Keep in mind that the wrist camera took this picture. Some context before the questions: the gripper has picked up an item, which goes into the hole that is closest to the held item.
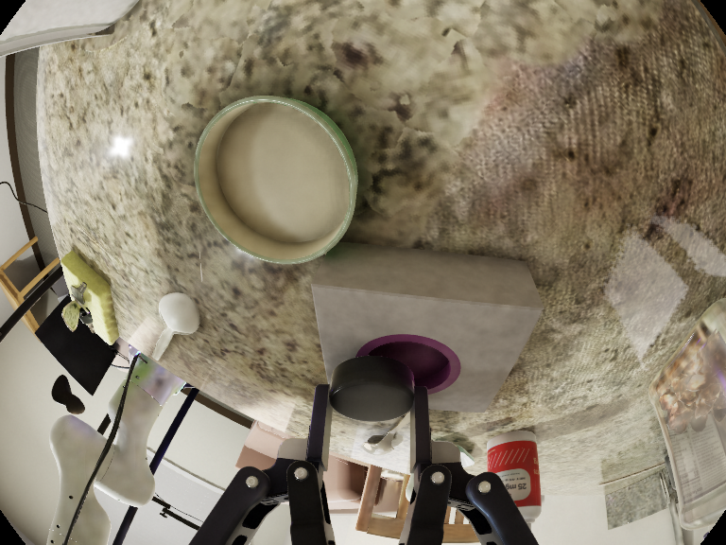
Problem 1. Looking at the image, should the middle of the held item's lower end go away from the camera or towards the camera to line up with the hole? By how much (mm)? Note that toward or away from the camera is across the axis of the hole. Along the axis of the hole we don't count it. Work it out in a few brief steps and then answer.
Leading end at (372, 379), hole at (407, 369)
Gap along the axis ≈ 4.5 mm
Pushed straight in, it lands at (374, 372)
Its miss has a component of 7.4 px away from the camera
Scale that way ≈ 1.14 px/mm
Offset = 7.4 / 1.14 = 6.5 mm
=> 6.5 mm towards

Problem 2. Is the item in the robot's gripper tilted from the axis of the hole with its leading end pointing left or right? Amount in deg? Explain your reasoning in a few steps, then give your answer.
Leading end at (372, 379)
10 mm back along its center line: (372, 397)
If it were straight, that would be at (369, 396)
The difference has a component of 3.1 px right
At about 2.14 px/mm, that's 3.1 / 2.14 = 1.4 mm
Its back end leans asin(1.4 / 10) = 8° that way, so its leading end points left
=> 8° left

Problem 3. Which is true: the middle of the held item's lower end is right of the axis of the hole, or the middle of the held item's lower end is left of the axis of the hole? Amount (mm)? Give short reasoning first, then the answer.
Leading end at (372, 379), hole at (407, 369)
Gap along the axis ≈ 4.5 mm
Pushed straight in, it lands at (374, 372)
Its miss has a component of 32.3 px left
Scale that way ≈ 2.05 px/mm
Offset = 32.3 / 2.05 = 15.8 mm
=> 15.8 mm left

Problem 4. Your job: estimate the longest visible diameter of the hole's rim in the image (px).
86

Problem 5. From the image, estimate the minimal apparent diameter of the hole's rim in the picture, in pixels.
49

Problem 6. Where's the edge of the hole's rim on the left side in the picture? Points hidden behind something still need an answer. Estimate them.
(364, 363)

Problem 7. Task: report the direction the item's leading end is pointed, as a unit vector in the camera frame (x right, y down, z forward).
[0.04, -0.59, 0.81]

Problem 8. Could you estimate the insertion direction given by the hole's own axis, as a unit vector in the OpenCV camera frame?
[0.19, -0.59, 0.78]

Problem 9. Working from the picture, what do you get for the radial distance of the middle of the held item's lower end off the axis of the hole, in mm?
17.0
